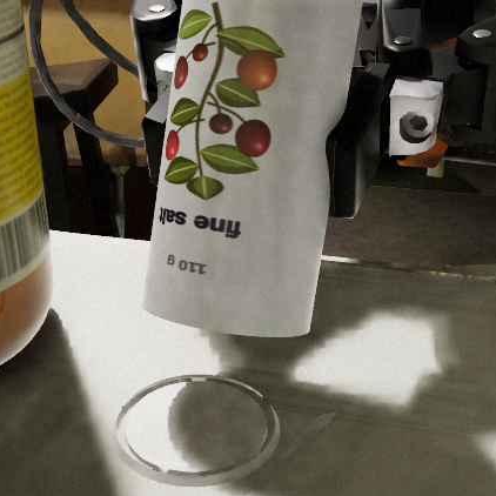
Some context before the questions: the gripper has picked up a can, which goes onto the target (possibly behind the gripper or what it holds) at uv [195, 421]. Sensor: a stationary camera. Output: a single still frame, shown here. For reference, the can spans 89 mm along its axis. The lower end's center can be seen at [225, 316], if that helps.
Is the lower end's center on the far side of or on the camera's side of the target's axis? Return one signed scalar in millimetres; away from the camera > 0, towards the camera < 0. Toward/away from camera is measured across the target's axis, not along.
12.6
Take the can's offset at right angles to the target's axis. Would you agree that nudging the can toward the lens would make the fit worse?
No
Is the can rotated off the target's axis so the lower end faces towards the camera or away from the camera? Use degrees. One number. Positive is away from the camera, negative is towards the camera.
-21
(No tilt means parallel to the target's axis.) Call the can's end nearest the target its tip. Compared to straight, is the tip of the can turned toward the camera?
Yes
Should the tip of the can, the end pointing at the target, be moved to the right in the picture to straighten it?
Yes
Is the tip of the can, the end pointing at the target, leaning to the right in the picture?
No
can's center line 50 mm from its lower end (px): [257, 106]
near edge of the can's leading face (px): [233, 334]
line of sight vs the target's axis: 51 deg
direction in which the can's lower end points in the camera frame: [-0.14, 0.98, 0.14]
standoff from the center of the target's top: 21.7 mm
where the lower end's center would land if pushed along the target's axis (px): [226, 389]
